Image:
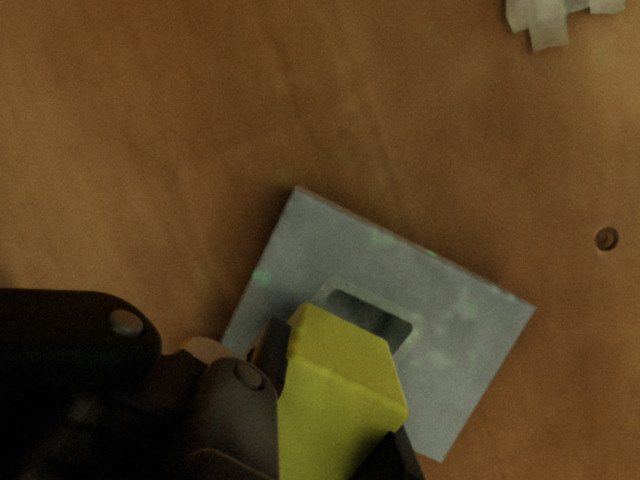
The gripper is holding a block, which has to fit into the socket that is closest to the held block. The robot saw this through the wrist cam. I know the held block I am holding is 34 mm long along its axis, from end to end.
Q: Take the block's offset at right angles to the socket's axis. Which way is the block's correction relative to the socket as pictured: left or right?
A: Right
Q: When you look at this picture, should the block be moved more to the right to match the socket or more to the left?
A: right
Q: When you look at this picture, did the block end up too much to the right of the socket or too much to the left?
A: left
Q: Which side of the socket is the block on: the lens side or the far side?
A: the lens side
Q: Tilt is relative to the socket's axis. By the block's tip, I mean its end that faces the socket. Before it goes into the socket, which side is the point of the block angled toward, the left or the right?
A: It's angled toward the right.
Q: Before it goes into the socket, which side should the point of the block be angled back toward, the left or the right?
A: It should be angled back toward the left.
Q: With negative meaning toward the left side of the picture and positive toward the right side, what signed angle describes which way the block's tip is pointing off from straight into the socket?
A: +3°
